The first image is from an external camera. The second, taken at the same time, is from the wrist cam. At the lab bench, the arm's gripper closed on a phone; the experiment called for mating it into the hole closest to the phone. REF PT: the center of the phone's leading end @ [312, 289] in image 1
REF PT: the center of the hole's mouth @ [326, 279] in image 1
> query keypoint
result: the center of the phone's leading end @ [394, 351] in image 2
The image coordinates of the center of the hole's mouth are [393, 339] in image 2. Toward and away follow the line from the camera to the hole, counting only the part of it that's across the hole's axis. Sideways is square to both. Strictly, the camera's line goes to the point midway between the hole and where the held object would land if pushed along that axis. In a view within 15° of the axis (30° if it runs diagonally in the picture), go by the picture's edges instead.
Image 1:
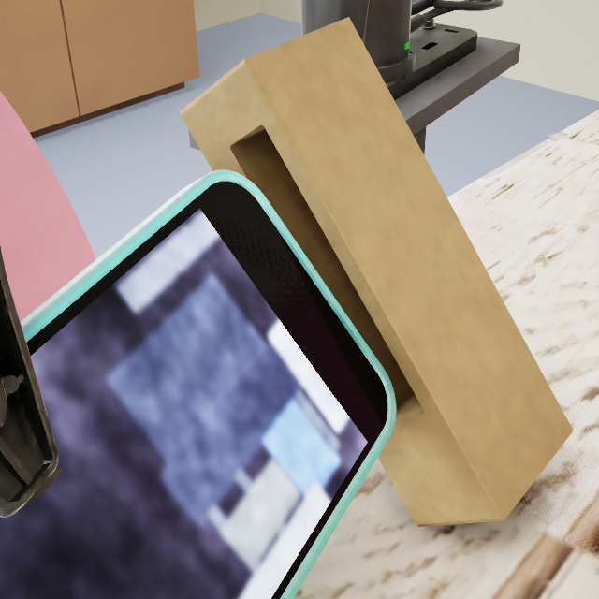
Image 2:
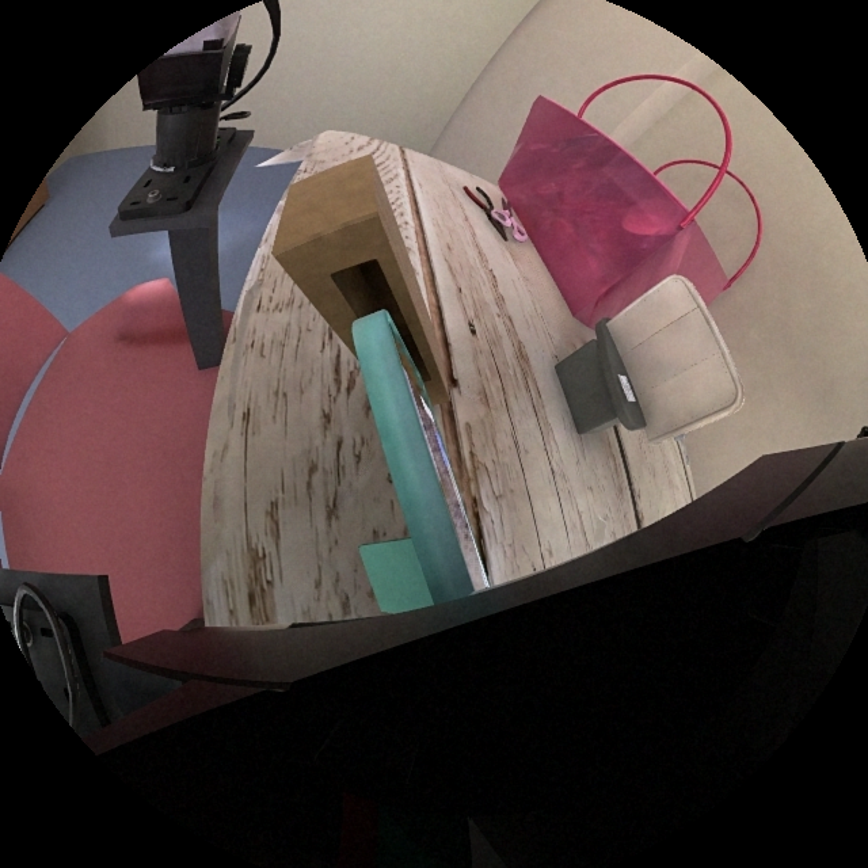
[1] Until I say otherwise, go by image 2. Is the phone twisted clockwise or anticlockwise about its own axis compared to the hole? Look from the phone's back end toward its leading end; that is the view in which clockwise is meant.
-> Clockwise

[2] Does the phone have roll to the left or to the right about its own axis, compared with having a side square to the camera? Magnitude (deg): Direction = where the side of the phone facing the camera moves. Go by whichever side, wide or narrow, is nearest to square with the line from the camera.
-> Left, 6°

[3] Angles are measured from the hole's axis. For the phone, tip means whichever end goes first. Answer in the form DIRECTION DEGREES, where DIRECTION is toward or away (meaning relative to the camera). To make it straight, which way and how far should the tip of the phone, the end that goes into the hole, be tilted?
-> away 7

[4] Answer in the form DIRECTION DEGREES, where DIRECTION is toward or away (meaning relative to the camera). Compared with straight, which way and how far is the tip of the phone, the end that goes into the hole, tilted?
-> toward 7

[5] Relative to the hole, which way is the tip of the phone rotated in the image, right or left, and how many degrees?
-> Left, 8 degrees

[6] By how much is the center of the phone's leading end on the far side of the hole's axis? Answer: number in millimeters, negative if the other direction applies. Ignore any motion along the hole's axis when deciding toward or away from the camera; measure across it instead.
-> 0
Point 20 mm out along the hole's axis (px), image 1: [276, 315]
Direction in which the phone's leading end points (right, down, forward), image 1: [0.46, -0.54, 0.70]
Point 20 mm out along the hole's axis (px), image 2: [399, 385]
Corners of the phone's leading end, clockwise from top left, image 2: [352, 317], [384, 304], [420, 373], [399, 380]
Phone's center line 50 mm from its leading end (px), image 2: [434, 480]
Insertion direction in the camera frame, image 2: [-0.17, -0.94, 0.30]
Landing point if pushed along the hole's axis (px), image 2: [392, 339]
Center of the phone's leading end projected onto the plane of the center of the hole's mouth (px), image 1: [325, 279]

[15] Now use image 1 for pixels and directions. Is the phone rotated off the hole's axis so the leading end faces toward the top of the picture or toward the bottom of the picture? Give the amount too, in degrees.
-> Up, 10°

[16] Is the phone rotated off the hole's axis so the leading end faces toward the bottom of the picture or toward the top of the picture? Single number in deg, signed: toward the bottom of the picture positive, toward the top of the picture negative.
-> -10
